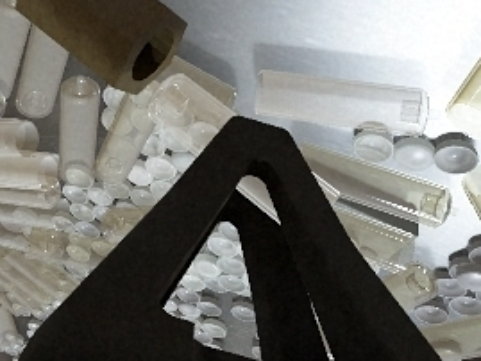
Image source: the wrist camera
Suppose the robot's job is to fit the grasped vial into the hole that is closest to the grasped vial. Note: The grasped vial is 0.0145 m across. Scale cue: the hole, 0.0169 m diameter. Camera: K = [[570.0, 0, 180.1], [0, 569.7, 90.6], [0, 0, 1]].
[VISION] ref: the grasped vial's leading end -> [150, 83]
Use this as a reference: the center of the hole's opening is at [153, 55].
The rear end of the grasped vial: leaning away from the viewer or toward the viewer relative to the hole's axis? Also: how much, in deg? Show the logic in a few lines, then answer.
If it were straight, the grasped vial would be seen about 69° from end-on
It's seen about 69° from end-on
Its rear end leans 69 - 69 = 0°
Final answer: 0 degrees

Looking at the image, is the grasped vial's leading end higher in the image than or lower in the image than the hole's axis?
lower

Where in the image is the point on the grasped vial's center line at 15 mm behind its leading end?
[193, 117]

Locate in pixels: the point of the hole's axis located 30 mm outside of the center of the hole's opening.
[242, 122]

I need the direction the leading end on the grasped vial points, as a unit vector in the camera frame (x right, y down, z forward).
[-0.75, -0.58, 0.31]

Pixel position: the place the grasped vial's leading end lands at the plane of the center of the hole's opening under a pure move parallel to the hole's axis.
[136, 72]

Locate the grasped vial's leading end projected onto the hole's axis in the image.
[167, 65]

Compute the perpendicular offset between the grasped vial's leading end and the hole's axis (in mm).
6.7 mm
